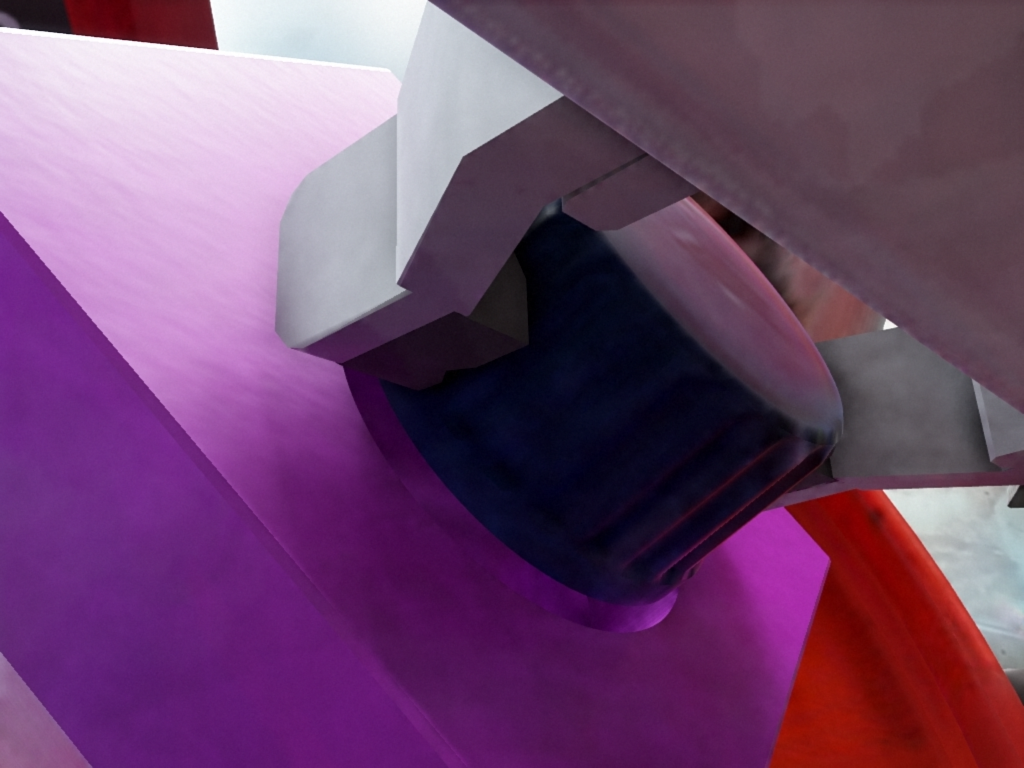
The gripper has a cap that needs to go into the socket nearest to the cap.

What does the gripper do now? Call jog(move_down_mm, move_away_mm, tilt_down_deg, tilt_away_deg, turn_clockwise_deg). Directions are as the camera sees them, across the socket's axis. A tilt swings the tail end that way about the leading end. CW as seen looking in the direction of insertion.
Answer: jog(0.4, -0.3, -1, 0, 0)
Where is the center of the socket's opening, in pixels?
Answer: [521, 438]
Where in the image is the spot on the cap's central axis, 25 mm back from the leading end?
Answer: [694, 277]
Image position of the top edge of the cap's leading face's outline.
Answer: [393, 266]
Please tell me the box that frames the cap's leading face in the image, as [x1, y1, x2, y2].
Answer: [364, 263, 682, 606]
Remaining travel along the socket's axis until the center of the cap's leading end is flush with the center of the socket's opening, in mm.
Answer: 2.4 mm
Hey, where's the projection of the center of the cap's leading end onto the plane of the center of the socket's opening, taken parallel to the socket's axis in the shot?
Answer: [520, 435]
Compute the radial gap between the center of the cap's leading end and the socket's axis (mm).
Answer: 0.5 mm
